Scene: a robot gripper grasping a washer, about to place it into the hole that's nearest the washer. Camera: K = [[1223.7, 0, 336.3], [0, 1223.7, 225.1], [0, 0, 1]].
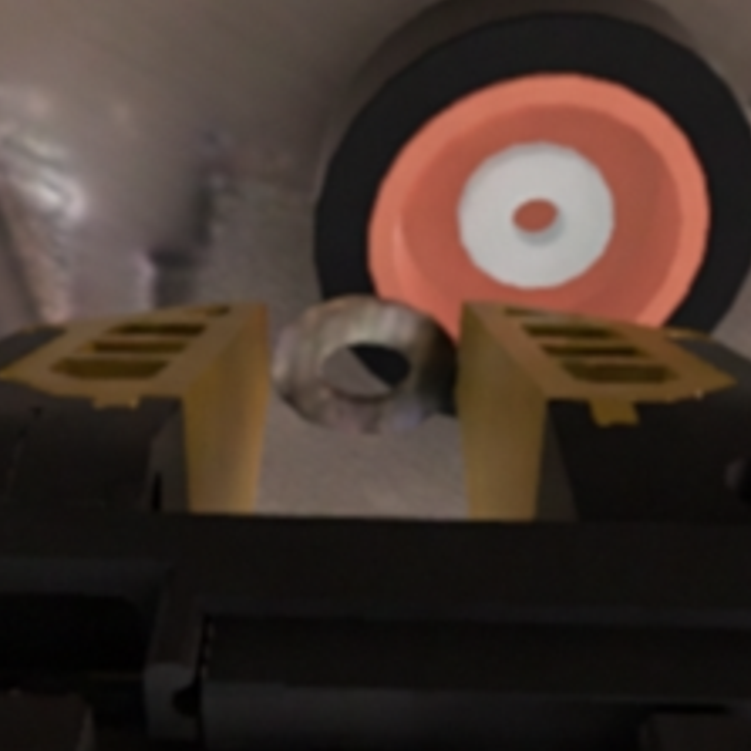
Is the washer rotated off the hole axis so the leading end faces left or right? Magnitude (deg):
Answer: 2° right
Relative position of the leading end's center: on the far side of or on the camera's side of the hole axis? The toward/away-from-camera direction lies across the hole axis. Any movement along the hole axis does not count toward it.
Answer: far side
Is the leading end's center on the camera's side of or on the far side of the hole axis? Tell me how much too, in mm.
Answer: 5 mm to the far side
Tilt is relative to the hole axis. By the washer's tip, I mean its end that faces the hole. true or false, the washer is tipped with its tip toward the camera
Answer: true
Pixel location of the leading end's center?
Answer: (366, 363)
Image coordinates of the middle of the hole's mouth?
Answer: (538, 241)
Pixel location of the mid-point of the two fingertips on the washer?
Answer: (366, 348)
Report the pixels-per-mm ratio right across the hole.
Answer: 6.7
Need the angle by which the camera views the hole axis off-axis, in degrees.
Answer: 30
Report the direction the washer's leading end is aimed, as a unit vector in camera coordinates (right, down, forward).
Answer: [0.03, -0.65, 0.76]
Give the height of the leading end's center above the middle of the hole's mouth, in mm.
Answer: 21
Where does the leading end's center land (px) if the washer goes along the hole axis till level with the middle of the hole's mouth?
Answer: (367, 285)
